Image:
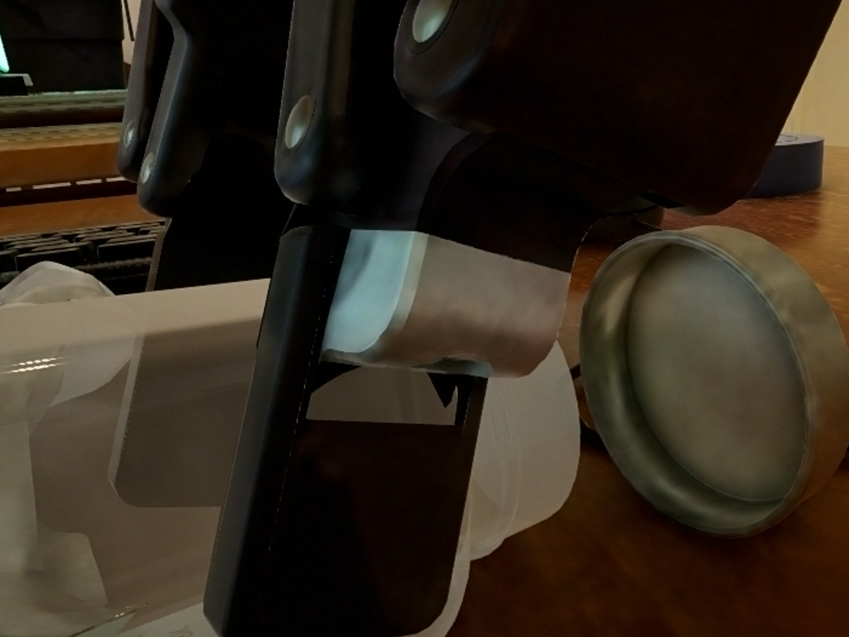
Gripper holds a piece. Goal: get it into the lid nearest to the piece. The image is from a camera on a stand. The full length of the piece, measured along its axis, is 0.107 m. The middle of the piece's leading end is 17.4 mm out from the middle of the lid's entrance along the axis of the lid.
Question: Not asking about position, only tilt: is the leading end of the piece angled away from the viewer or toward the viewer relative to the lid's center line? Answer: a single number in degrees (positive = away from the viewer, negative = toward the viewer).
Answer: 2
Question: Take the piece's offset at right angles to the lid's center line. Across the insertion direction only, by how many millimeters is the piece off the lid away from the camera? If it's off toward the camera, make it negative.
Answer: +17.9 mm
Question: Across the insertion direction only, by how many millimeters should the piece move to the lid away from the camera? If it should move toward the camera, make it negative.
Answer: -17.9 mm
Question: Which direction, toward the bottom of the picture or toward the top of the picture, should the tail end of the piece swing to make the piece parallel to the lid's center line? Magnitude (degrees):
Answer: Down, 3°
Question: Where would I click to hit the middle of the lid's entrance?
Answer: [678, 387]
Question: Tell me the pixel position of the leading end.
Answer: [504, 401]
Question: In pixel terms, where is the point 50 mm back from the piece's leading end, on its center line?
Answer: [109, 512]
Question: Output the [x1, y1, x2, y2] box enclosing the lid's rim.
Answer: [584, 245, 803, 527]
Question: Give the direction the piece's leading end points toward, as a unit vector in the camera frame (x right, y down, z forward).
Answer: [0.76, -0.16, 0.63]
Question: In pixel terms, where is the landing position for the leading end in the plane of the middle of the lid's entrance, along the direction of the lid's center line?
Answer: [592, 370]
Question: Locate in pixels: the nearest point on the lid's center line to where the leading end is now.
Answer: [585, 426]
